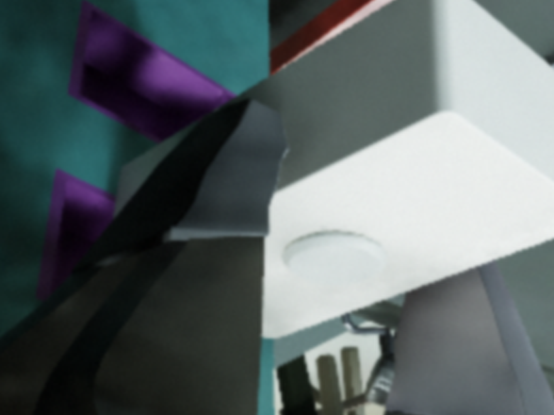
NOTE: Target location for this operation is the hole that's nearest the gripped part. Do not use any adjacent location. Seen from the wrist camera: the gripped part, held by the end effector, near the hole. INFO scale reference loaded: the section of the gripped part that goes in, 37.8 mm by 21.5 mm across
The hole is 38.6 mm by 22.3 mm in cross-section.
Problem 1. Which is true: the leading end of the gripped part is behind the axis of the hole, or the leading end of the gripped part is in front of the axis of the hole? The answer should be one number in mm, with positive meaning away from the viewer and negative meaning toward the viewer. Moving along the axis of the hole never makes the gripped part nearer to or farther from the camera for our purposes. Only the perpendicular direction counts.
8
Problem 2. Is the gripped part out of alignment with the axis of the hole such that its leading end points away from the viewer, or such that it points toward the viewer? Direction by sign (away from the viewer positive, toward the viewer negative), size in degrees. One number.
5.2
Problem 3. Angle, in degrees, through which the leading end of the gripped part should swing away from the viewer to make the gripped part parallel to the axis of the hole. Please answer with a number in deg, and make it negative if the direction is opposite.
-5.2
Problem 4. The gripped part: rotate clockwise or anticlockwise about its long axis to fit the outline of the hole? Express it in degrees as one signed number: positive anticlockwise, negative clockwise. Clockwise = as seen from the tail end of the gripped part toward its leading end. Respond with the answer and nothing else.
-1.0
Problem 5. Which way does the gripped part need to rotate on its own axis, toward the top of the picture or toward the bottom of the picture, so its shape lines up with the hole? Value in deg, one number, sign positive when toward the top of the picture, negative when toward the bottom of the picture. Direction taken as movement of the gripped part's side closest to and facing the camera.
1.0
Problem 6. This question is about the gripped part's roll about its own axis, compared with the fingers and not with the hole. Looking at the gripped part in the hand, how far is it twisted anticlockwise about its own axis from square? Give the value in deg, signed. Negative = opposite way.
6.8
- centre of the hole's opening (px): x=152, y=275
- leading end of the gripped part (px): x=193, y=258
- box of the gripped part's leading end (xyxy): [99, 168, 270, 341]
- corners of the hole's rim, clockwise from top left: x=66, y=179, x=233, y=258, x=232, y=363, x=49, y=295
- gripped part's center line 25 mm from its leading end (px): x=288, y=214
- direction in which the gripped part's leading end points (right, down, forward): [-0.71, 0.33, 0.62]
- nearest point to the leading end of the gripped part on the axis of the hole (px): x=162, y=269
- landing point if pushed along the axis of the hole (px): x=183, y=263
